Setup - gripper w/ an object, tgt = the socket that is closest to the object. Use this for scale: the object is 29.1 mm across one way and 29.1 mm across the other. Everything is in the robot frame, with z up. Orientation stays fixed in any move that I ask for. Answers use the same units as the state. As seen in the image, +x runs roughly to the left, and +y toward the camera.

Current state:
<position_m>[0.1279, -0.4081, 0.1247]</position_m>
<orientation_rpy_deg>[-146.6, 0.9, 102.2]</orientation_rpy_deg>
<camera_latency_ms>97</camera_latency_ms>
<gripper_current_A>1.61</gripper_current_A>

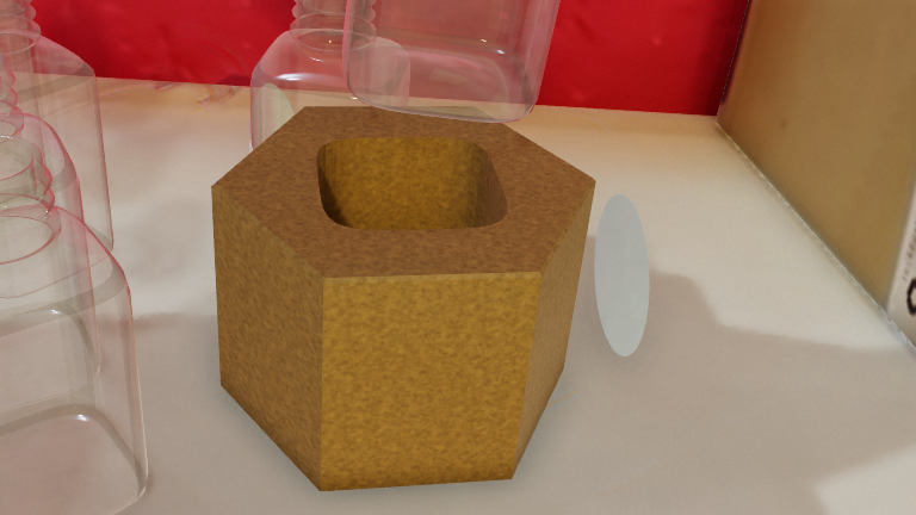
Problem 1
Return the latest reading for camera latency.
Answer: 97 ms

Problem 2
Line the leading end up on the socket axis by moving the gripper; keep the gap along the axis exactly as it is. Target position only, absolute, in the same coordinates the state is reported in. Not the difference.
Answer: [0.1310, -0.4126, 0.1247]

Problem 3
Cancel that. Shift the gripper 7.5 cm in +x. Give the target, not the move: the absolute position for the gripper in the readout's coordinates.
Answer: [0.2029, -0.4081, 0.1247]
